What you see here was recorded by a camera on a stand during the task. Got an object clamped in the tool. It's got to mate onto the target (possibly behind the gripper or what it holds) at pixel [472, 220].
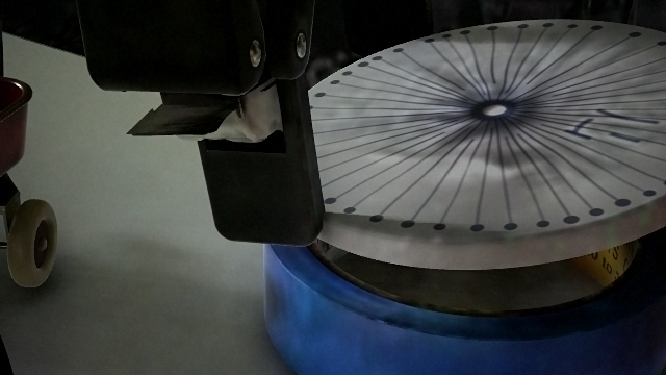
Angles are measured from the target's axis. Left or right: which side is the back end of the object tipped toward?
Left
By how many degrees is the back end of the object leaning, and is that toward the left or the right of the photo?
10°, toward the left.
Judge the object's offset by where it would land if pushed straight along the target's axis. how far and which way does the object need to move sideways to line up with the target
5 mm left
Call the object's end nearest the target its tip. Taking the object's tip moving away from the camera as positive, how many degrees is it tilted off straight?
4°
